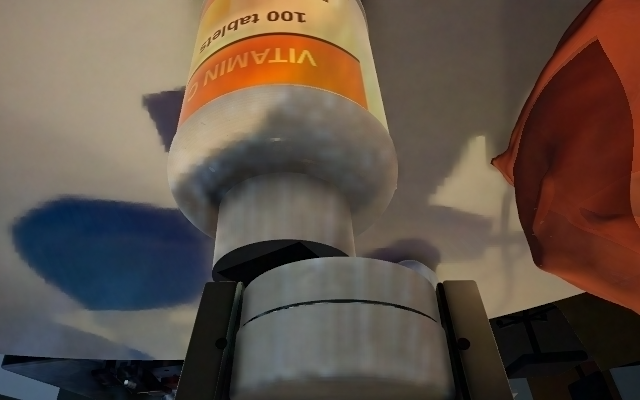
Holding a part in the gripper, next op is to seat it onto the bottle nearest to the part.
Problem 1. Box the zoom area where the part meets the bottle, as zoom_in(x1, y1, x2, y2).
zoom_in(110, 10, 500, 400)
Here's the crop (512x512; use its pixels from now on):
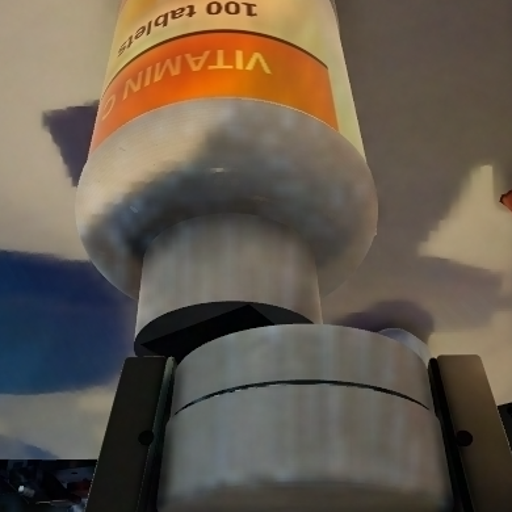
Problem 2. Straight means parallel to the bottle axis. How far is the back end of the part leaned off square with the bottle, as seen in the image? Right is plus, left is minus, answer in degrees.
-3.1°
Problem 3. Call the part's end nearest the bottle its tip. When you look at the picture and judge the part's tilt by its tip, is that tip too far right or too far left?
The tip is too far right.
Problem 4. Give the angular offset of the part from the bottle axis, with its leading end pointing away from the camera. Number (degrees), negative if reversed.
0.6
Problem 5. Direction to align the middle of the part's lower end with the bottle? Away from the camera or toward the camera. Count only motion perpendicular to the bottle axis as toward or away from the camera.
away
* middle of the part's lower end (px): (300, 386)
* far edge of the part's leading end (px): (296, 430)
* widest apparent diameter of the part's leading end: 253 px
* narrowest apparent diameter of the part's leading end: 107 px
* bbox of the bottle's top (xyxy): [133, 300, 325, 389]
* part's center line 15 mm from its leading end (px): (303, 490)
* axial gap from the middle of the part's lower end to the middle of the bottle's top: 7.9 mm
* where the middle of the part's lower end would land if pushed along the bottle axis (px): (296, 340)
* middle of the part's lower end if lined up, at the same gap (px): (230, 396)
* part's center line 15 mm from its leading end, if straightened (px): (309, 490)
